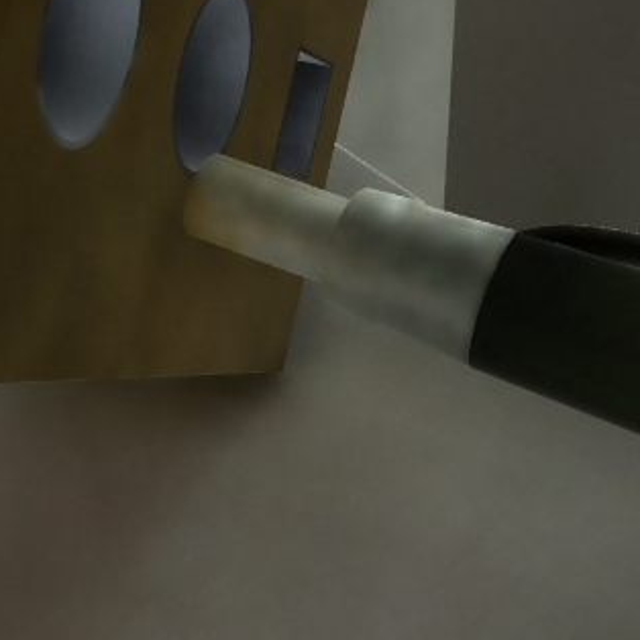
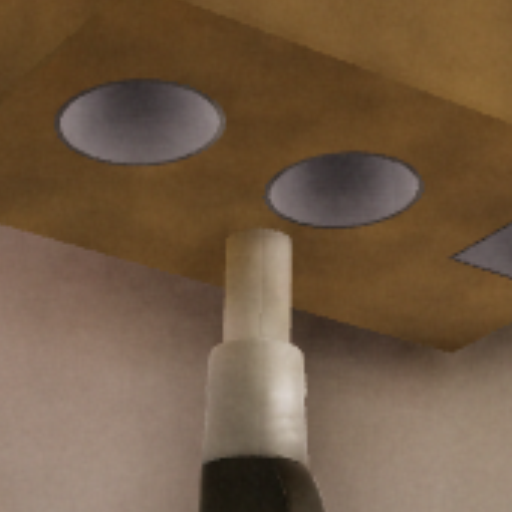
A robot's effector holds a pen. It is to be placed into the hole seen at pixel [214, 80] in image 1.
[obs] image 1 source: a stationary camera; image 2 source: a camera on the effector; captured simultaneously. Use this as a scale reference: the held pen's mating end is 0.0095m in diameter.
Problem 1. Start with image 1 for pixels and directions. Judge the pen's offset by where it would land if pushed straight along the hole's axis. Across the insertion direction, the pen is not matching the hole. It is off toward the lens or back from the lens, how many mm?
Toward the lens, 4.0 mm.
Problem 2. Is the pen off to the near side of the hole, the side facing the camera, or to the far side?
near
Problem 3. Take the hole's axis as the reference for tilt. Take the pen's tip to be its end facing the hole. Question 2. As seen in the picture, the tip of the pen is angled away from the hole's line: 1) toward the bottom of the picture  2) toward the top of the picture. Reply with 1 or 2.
2
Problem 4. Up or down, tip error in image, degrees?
Up 6.6°
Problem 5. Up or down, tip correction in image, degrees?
Down 6.6°
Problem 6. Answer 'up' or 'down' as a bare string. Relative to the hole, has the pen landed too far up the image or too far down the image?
down
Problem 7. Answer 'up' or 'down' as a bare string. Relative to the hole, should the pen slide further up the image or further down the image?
up
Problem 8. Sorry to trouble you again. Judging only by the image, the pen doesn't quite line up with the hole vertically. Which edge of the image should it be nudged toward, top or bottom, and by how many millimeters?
Top, 8.1 mm
